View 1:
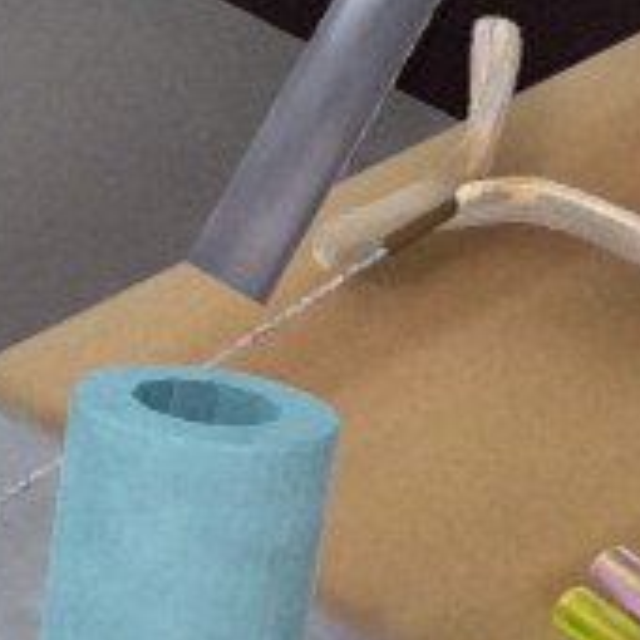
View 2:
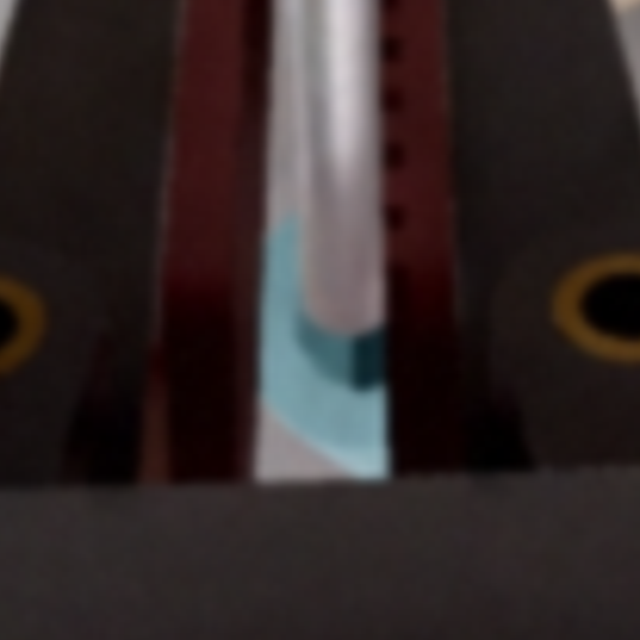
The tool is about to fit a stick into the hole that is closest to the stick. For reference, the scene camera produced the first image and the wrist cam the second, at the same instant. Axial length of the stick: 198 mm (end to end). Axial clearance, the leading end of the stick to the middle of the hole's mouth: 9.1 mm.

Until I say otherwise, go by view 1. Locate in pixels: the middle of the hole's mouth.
[207, 401]
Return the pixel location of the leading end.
[224, 285]
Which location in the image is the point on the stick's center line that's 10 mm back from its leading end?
[291, 168]
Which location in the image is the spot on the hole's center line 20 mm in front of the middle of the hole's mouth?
[245, 140]
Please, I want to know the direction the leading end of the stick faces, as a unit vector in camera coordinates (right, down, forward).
[-0.49, 0.87, -0.01]
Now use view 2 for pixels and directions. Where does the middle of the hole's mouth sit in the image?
[365, 314]
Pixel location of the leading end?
[347, 296]
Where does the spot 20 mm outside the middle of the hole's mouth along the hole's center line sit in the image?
[318, 269]
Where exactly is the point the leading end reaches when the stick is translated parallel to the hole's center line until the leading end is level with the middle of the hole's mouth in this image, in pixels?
[368, 316]
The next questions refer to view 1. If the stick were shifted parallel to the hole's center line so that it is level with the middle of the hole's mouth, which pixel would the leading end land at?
[207, 402]
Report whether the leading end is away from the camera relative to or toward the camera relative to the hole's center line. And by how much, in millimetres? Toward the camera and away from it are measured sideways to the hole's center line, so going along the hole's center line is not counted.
0.3 mm toward
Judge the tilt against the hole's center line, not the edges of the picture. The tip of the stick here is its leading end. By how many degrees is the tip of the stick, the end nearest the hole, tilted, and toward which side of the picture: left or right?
21° to the left
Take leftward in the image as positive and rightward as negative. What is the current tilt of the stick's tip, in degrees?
21°
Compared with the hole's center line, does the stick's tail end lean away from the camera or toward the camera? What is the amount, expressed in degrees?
11 degrees away
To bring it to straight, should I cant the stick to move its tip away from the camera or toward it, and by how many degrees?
Tip away from the camera, 11°
